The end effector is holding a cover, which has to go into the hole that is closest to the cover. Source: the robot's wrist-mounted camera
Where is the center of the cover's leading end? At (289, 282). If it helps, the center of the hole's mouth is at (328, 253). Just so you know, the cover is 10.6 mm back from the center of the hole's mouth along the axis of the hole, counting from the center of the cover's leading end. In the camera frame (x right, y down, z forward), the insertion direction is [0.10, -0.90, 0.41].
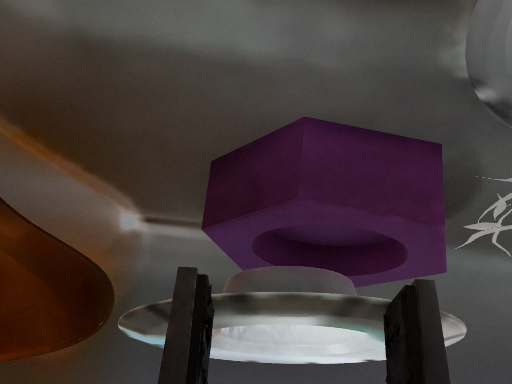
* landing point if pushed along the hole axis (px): (291, 251)
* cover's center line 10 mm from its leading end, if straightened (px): (286, 313)
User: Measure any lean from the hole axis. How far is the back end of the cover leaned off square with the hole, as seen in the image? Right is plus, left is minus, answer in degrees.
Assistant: 3.9°
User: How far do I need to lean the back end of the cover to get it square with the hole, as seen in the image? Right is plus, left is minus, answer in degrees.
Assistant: -3.9°
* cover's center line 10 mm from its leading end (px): (289, 313)
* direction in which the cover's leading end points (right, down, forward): [0.03, -0.91, 0.41]
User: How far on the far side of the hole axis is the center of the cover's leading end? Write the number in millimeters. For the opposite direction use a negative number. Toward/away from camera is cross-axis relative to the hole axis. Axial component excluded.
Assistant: +1.2
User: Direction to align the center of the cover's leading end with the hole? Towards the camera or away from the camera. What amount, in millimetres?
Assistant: towards, 1.2 mm
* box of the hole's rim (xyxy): [251, 224, 408, 276]
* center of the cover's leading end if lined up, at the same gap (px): (326, 284)
